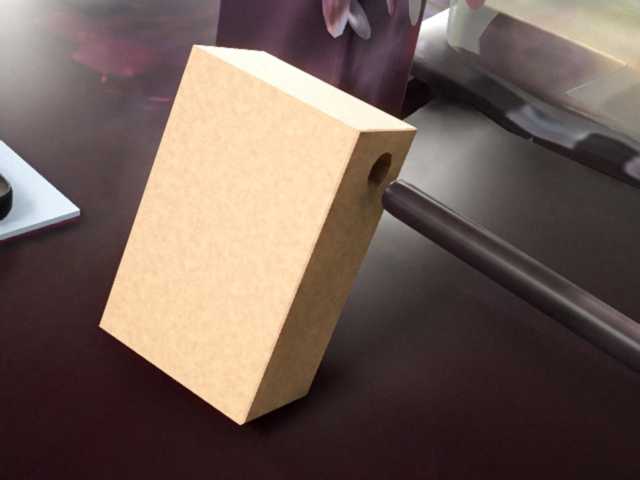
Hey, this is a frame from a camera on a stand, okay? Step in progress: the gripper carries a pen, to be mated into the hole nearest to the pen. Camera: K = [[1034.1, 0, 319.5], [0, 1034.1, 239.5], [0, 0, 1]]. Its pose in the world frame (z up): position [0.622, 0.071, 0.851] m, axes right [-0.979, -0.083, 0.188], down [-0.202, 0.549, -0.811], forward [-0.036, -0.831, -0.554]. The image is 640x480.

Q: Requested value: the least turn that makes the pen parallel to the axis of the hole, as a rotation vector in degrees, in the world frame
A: [0, 0, 6]
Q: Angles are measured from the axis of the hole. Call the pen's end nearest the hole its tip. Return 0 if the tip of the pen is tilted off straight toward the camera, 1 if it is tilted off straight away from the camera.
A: 1
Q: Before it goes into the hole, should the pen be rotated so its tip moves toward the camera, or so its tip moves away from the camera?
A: It should be rotated so its tip moves toward the camera.
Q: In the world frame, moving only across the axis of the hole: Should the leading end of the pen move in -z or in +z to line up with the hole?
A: +z
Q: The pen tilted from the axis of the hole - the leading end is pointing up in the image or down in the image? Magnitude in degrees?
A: up, 3°
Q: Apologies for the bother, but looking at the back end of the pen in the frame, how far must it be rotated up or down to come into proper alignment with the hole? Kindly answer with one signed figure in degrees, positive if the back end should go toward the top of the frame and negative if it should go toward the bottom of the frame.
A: +3°
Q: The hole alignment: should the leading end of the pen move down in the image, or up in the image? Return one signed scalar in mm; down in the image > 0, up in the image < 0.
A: -3
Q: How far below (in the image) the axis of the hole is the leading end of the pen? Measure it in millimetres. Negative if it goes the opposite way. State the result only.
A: 3
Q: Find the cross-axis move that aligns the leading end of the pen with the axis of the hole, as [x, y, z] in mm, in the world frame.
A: [-1.2, -1.9, 2.4]
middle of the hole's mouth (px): [379, 171]
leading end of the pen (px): [390, 192]
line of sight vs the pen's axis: 63°
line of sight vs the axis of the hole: 67°
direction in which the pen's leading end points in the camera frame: [-0.72, -0.50, 0.48]
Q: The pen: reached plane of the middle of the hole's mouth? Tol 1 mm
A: no
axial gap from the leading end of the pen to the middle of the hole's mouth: 5 mm
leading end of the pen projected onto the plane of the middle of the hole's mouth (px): [372, 182]
